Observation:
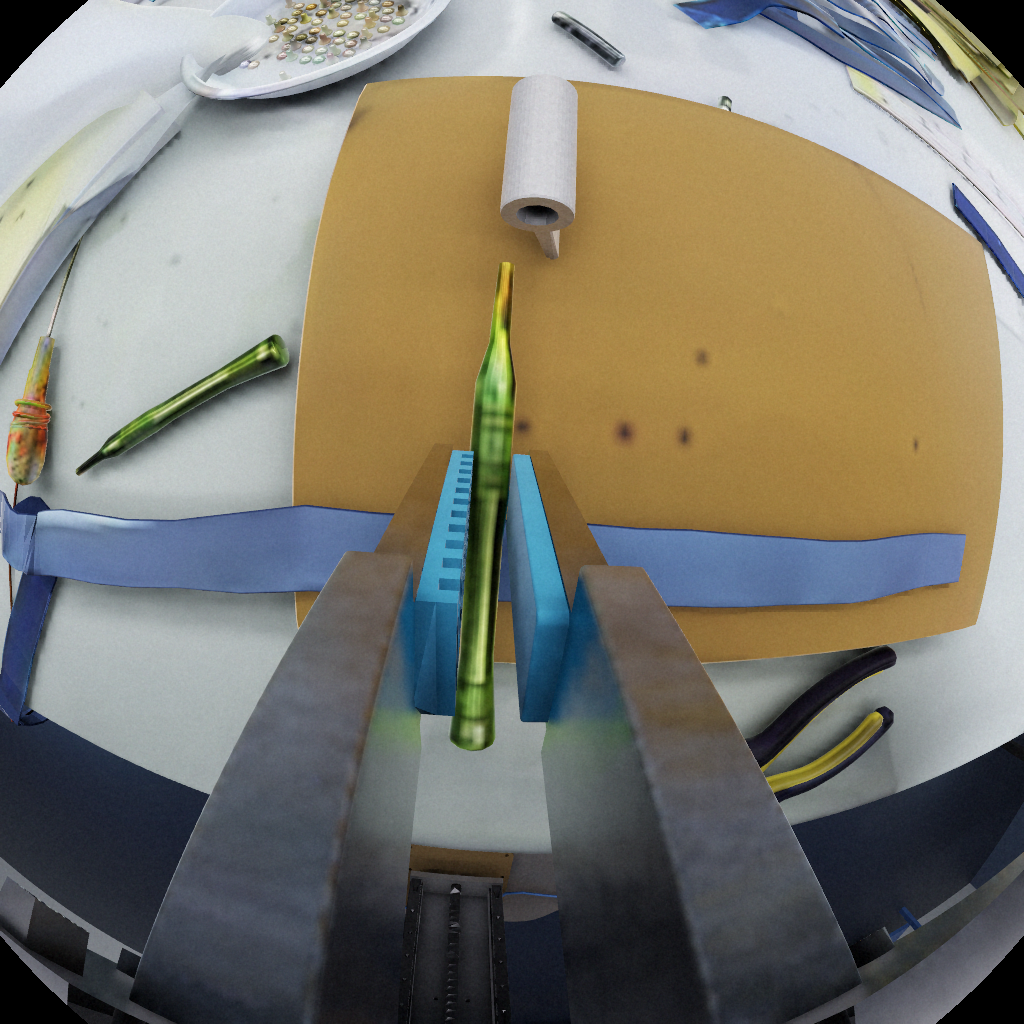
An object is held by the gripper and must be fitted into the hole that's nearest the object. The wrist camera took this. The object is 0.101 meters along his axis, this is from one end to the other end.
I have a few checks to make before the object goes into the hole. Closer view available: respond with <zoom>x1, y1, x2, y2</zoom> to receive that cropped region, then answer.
<zoom>420, 170, 660, 410</zoom>
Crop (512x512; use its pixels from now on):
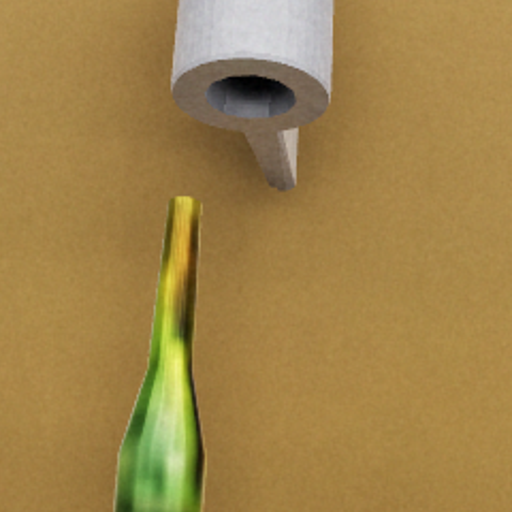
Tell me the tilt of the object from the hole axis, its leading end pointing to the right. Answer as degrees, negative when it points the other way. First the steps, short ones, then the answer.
Leading end at (185, 203)
20 mm back along its center line: (167, 401)
If it were straight, that would be at (170, 402)
The difference has a component of 2.8 px to the left
At about 11.05 px/mm, that's 2.8 / 11.05 = 0.3 mm
Its tail end leans asin(0.3 / 20) = 1° that way, so its leading end points to the right
Answer: +1
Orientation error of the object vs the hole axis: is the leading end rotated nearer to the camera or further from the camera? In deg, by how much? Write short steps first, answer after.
Leading end at (185, 203)
20 mm back along its center line: (167, 401)
If it were straight, that would be at (170, 402)
The difference has a component of 0.8 px nearer to the camera
At about 2.29 px/mm, that's 0.8 / 2.29 = 0.3 mm
Its tail end leans asin(0.3 / 20) = 1° that way, so its leading end points further from the camera
Answer: 1 degree further
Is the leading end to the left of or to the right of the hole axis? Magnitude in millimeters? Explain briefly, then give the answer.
Leading end at (185, 203), hole at (250, 97)
Gap along the axis ≈ 12.8 mm
Pushed straight in, it lands at (194, 91)
Its miss has a component of 56.6 px to the left
Scale that way ≈ 10.25 px/mm
Offset = 56.6 / 10.25 = 5.5 mm
Answer: 5.5 mm left
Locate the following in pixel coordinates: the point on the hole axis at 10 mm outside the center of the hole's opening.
(245, 183)
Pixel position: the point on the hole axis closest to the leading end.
(243, 209)
